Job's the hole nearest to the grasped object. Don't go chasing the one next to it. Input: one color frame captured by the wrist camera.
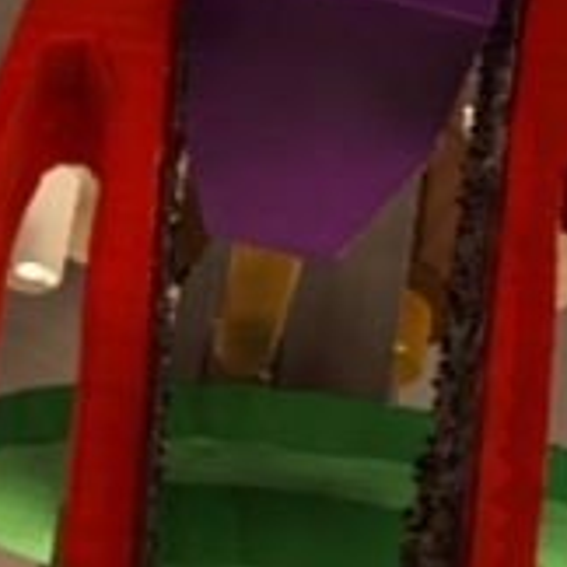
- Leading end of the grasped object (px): (243, 349)
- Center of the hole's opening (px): (241, 359)
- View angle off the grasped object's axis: 17°
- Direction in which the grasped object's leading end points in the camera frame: [-0.02, 0.28, 0.96]
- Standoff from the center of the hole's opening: 0.0036 m
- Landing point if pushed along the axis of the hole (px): (244, 362)
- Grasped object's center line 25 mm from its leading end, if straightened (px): (237, 244)
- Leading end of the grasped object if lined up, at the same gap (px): (240, 346)

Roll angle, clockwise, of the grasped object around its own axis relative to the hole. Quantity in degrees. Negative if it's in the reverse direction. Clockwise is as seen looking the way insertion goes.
5

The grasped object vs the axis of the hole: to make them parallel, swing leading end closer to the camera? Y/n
Yes

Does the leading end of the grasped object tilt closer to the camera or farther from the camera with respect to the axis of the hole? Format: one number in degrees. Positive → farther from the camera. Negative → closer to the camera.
2

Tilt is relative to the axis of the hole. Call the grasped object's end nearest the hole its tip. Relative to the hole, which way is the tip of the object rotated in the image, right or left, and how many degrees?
Left, 5 degrees

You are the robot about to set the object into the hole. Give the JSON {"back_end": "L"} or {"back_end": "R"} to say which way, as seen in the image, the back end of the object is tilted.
{"back_end": "R"}
